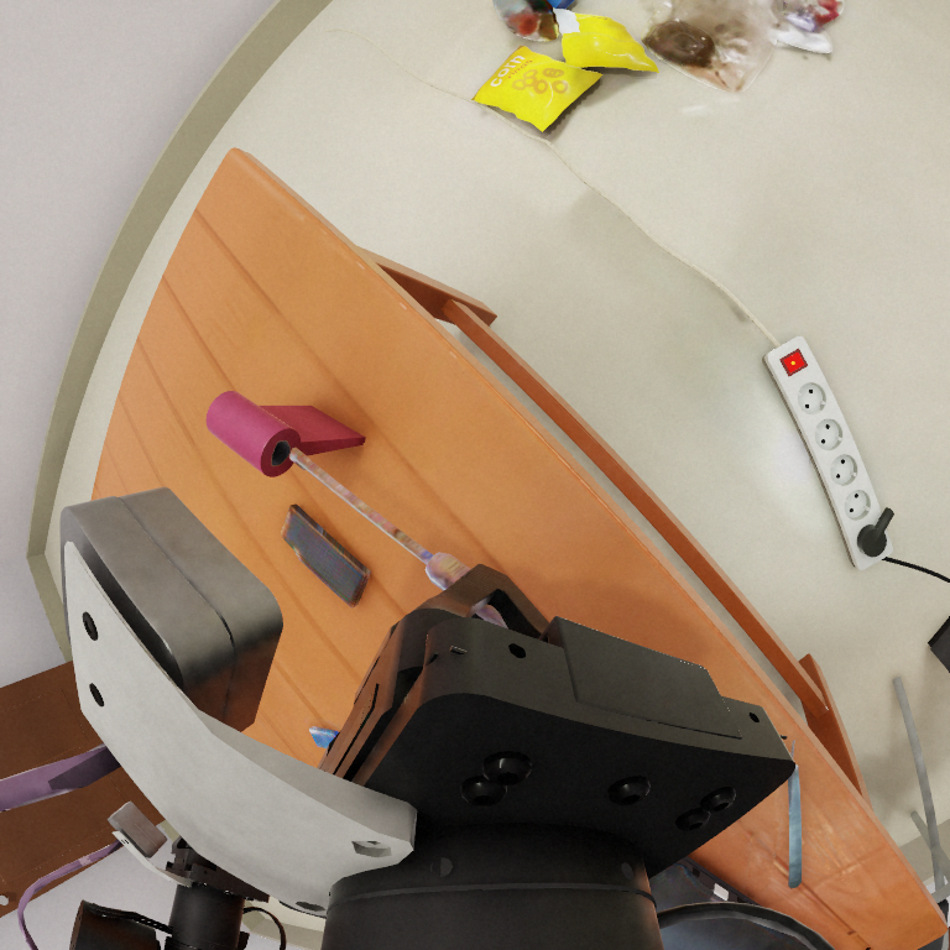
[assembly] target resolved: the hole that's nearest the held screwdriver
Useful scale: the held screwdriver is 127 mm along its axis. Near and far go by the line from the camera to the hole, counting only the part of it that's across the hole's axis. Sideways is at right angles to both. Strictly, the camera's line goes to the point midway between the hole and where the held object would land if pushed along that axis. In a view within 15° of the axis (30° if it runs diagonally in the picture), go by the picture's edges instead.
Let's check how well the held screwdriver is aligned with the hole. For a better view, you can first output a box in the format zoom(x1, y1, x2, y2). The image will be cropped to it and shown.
zoom(240, 410, 370, 540)
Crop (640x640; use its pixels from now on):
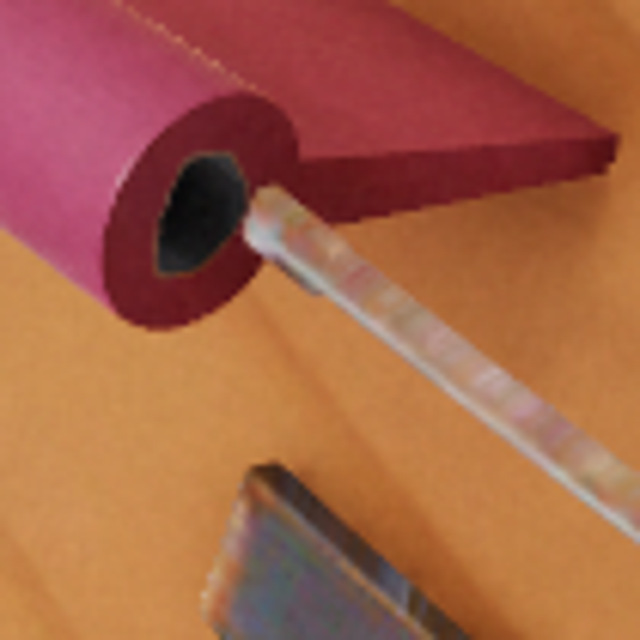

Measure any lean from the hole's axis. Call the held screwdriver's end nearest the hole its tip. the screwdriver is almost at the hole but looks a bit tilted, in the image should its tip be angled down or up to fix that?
its tip should be angled down.

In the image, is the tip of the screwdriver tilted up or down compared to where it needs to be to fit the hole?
up

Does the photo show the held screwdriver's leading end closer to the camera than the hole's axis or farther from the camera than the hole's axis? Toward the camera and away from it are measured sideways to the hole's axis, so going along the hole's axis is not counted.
Farther

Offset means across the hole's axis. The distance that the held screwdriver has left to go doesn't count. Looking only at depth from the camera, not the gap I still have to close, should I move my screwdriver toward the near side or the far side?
Toward the near side.

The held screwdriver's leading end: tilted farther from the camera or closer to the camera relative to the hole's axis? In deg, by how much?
3° closer

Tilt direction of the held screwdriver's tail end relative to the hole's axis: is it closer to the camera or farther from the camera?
Farther

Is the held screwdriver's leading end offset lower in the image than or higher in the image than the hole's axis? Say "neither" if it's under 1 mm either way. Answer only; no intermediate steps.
Higher

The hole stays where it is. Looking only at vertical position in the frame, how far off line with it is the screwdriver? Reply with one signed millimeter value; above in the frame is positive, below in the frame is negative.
+2.7 mm

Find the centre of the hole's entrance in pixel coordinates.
(203, 213)

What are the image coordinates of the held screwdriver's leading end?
(256, 209)

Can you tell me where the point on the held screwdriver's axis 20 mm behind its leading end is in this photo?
(418, 340)

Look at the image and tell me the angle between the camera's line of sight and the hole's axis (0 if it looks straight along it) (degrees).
51

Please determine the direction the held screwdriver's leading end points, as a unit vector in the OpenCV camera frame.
[-0.80, -0.53, 0.28]

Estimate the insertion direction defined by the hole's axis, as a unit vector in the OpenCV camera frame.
[-0.83, -0.46, 0.31]

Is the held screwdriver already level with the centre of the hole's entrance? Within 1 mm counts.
Yes

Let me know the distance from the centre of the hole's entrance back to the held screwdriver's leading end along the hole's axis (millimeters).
0.7

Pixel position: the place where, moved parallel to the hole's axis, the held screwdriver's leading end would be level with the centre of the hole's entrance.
(250, 205)

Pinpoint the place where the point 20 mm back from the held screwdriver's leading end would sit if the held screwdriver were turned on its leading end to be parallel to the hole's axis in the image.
(423, 321)
